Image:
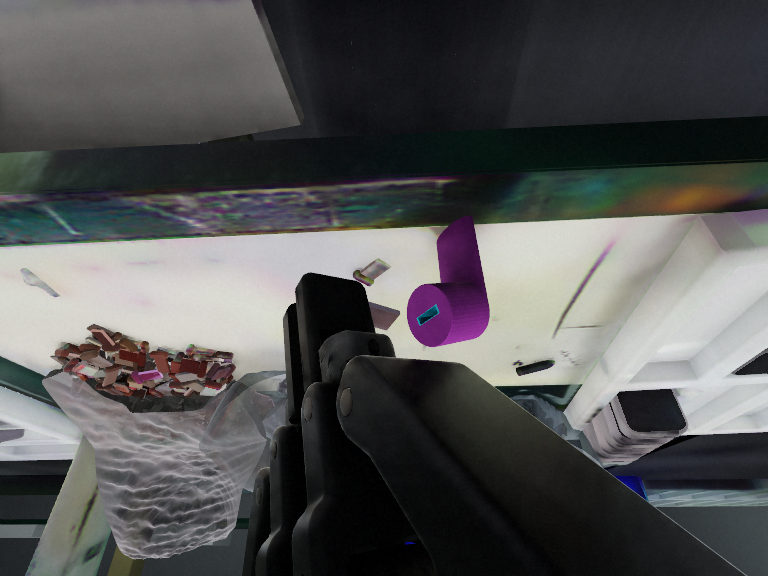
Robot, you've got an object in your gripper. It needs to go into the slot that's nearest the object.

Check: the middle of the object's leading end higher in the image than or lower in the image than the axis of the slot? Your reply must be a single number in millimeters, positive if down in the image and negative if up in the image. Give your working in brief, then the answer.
Leading end at [393, 321], slot at [427, 315]
Gap along the axis ≈ 19.4 mm
Pushed straight in, it lands at [431, 316]
Its miss has a component of 1.1 px down in the image
Scale that way ≈ 2.56 px/mm
Offset = 1.1 / 2.56 = 0.4 mm
=> +0.4
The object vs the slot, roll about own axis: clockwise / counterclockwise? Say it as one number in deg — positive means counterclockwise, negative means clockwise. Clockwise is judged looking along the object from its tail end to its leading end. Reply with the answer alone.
+10
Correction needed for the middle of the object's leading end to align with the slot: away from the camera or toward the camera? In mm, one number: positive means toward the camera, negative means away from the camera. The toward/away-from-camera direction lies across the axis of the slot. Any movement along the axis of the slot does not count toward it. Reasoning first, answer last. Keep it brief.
Leading end at [393, 321], slot at [427, 315]
Gap along the axis ≈ 19.4 mm
Pushed straight in, it lands at [431, 316]
Its miss has a component of 3.5 px toward the camera
Scale that way ≈ 1.82 px/mm
Offset = 3.5 / 1.82 = 1.9 mm
=> -1.9
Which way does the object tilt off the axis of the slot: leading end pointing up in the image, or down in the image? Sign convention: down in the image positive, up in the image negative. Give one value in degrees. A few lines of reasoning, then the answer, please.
Leading end at [393, 321]
10 mm back along its center line: [368, 313]
If it were straight, that would be at [371, 324]
The difference has a component of 10.5 px up in the image
At about 2.91 px/mm, that's 10.5 / 2.91 = 3.6 mm
Its tail end leans asin(3.6 / 10) = 21° that way, so its leading end points down in the image
=> +21
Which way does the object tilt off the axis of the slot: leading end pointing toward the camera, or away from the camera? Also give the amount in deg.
Toward, 13 degrees
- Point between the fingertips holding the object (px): [321, 298]
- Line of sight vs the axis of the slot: 45 degrees
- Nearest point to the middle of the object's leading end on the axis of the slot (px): [389, 320]
